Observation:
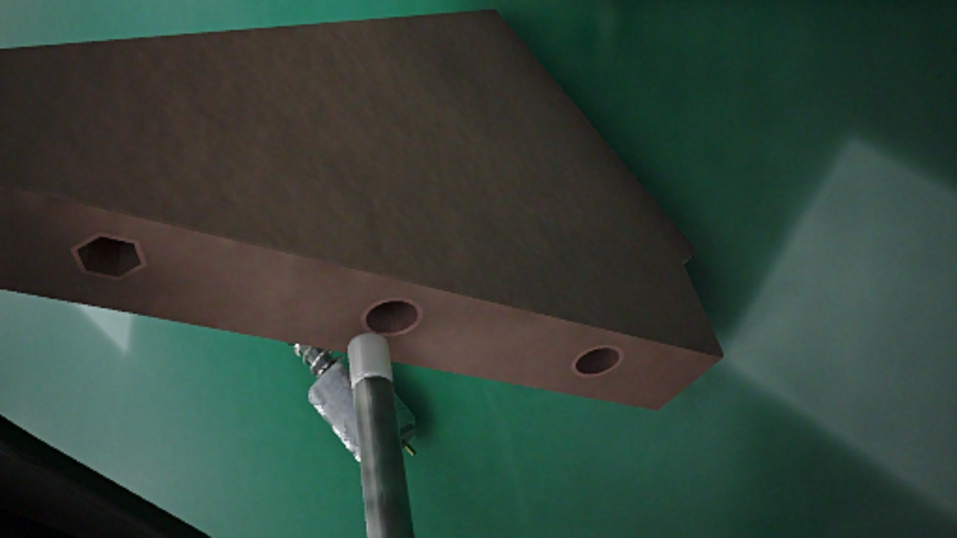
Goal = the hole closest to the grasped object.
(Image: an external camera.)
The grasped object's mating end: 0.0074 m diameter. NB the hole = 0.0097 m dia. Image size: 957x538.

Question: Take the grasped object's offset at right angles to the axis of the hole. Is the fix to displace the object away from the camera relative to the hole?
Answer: No
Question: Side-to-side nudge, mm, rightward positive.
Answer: 5 mm
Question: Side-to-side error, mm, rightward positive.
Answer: -5 mm
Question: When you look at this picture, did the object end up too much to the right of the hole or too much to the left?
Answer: left
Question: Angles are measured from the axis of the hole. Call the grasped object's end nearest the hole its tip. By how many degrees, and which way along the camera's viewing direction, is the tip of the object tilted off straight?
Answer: 3.7° away from the camera
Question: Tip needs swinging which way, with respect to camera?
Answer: Toward the camera.
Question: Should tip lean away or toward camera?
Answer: toward
